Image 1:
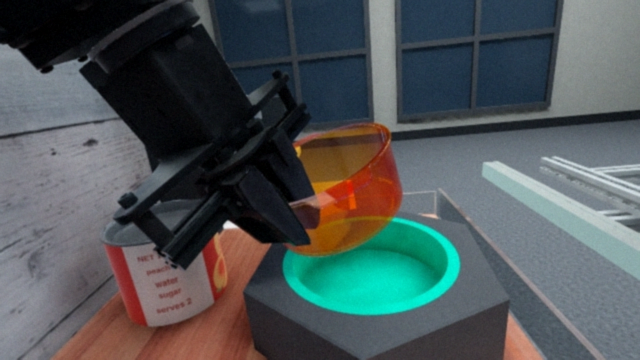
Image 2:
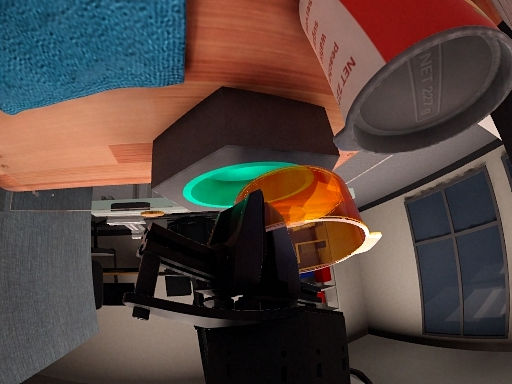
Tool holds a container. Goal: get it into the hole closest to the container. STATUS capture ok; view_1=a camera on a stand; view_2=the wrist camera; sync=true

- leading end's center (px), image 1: (341, 213)
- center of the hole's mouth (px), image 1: (367, 252)
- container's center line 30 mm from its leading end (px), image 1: (321, 172)
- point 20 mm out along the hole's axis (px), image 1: (365, 220)
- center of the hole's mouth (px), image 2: (249, 190)
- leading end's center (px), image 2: (290, 201)
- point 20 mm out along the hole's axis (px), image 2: (253, 217)
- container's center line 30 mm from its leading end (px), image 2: (298, 241)
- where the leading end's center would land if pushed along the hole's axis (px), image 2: (287, 182)
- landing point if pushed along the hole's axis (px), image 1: (343, 233)
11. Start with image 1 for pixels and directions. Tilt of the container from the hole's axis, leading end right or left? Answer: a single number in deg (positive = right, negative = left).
17
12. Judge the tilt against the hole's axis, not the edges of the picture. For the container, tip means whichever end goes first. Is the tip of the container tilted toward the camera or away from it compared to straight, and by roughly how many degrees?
Away from the camera, 9°
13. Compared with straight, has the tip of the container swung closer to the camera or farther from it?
farther
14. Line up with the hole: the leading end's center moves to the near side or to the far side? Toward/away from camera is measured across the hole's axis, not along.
near side
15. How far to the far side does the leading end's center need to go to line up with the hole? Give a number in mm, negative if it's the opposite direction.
-24.2
